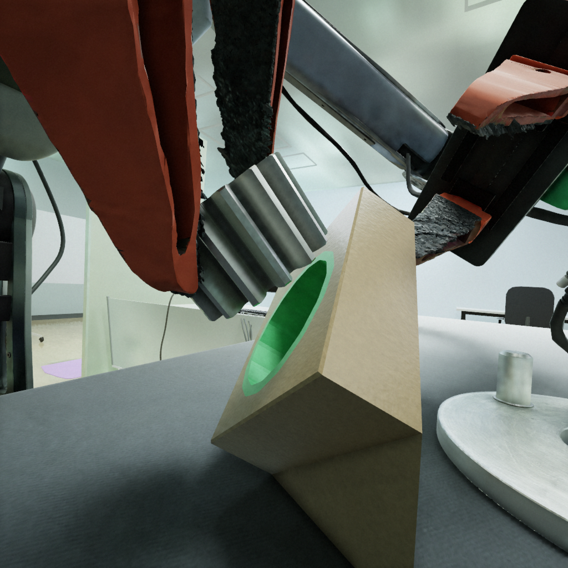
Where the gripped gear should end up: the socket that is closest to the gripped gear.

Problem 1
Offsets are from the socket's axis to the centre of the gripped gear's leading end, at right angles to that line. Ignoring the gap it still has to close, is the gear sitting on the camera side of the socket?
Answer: Yes

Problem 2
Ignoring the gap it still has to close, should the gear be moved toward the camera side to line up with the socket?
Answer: No

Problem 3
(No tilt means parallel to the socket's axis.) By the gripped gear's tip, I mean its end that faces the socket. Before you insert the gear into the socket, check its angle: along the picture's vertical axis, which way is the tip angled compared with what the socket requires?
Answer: Down

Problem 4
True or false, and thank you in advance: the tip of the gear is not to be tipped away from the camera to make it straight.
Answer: True

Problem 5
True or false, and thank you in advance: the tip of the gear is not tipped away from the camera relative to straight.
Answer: False

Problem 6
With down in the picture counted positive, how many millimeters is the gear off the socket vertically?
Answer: -8.9 mm

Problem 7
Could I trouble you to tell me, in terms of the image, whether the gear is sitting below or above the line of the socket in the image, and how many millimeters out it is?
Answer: Above, 8.9 mm

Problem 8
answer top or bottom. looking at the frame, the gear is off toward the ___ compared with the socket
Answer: top
